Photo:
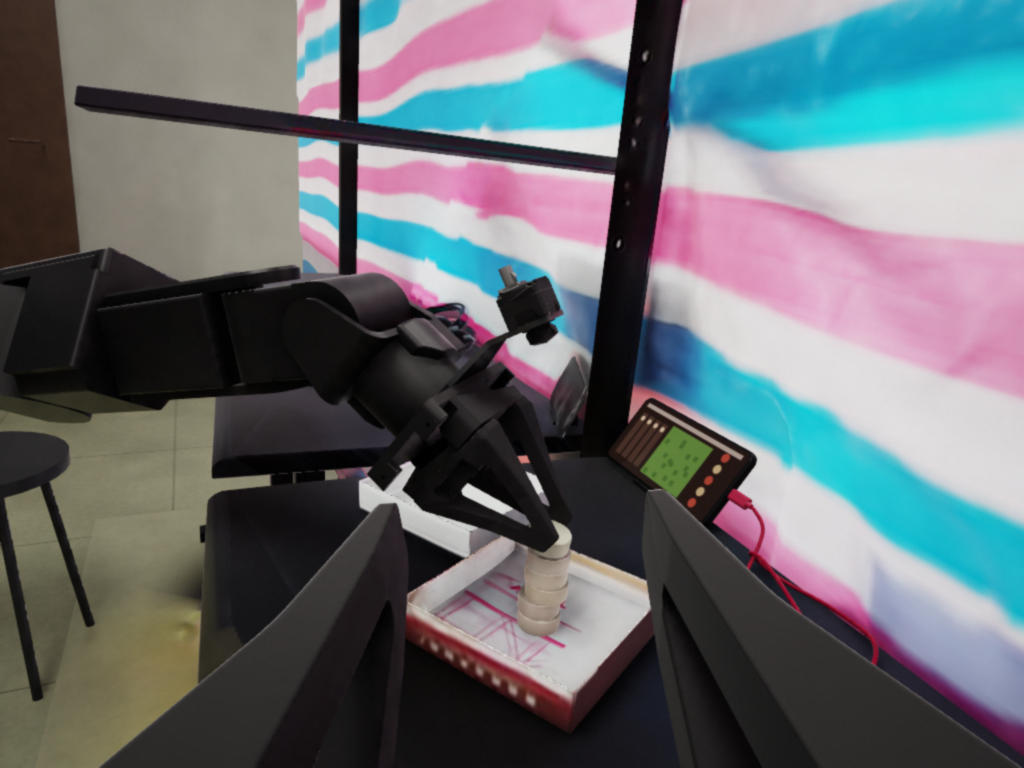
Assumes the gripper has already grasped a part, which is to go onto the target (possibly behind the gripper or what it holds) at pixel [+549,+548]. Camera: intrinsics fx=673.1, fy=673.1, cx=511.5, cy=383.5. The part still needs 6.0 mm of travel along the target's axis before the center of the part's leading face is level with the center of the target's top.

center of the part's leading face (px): [546, 545]
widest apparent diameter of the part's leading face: 45 px
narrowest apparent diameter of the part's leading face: 24 px
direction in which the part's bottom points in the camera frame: [-0.23, 0.91, 0.33]
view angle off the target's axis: 60.3°
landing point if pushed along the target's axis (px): [545, 554]

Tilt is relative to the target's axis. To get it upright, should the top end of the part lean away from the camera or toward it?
away

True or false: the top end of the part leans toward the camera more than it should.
True

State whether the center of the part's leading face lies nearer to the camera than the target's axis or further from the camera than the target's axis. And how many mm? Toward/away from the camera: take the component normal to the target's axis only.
6.9 mm nearer

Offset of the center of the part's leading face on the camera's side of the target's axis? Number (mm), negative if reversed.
6.9

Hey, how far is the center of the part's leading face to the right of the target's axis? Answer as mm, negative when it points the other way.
-2.0

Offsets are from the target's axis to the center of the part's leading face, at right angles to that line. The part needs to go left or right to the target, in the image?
Right
